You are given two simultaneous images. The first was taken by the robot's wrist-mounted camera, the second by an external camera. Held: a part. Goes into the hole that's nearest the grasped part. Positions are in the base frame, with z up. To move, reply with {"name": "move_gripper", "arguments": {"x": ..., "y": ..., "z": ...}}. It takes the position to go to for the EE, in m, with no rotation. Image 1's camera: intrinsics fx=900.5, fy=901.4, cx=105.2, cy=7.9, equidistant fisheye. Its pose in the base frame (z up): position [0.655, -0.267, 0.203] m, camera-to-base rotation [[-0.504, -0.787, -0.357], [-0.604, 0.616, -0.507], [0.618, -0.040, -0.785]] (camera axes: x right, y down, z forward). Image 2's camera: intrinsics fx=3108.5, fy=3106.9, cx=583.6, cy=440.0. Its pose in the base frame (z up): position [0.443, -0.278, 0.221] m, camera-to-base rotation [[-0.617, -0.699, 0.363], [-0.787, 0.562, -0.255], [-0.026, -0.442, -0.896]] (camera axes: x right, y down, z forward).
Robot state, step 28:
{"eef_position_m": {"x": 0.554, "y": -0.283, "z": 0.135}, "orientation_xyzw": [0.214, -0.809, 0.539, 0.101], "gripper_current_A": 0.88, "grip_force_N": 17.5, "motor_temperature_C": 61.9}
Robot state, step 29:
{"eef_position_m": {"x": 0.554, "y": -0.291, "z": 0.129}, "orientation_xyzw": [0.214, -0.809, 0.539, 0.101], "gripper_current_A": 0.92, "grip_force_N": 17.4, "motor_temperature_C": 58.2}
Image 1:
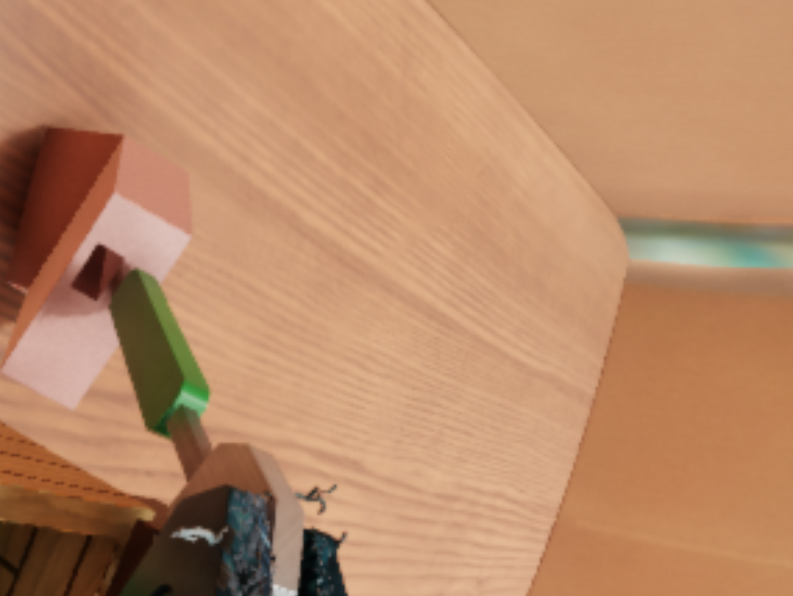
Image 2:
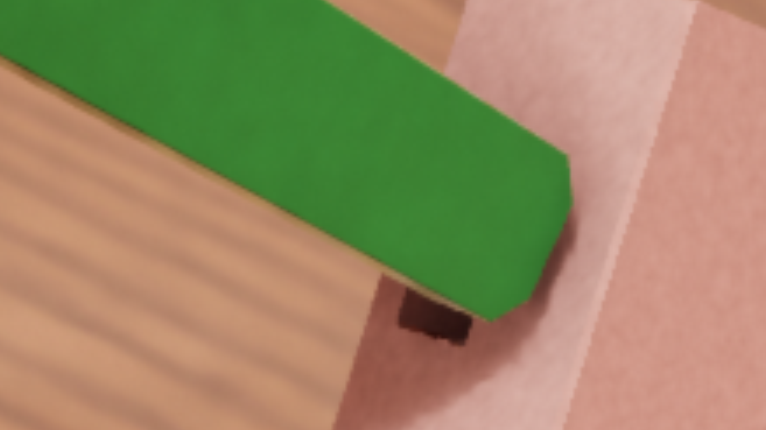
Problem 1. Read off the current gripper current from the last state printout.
0.92 A
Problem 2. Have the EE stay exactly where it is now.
{"name": "move_gripper", "arguments": {"x": 0.554, "y": -0.291, "z": 0.129}}
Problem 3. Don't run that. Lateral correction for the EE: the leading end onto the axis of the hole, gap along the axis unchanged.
{"name": "move_gripper", "arguments": {"x": 0.560, "y": -0.288, "z": 0.124}}
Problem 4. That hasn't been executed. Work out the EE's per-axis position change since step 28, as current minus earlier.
{"x": 0.000, "y": -0.008, "z": -0.006}
